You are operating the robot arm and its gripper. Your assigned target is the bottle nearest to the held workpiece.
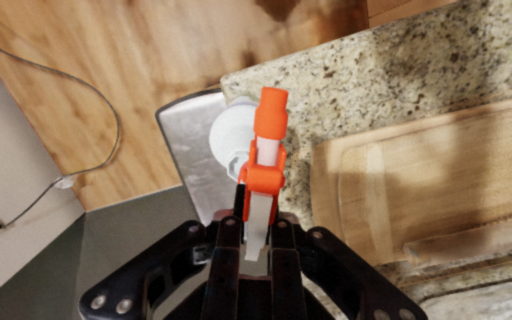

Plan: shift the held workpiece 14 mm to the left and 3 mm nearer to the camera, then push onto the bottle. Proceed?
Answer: No. Tilt the held workpiece's tail end 2 degrees to the right, pivoting on its leading end. Then make that move, and slide it straight on.
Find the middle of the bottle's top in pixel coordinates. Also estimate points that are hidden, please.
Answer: (241, 168)
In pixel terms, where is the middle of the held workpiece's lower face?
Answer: (258, 175)
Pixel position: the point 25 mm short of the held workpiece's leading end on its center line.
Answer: (257, 189)
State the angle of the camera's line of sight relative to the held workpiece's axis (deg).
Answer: 25
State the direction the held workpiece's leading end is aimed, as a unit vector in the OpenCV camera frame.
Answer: [0.02, -0.36, 0.93]
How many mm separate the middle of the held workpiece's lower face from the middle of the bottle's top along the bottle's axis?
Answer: 8 mm
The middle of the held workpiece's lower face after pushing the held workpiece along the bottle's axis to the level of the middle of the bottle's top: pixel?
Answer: (257, 171)
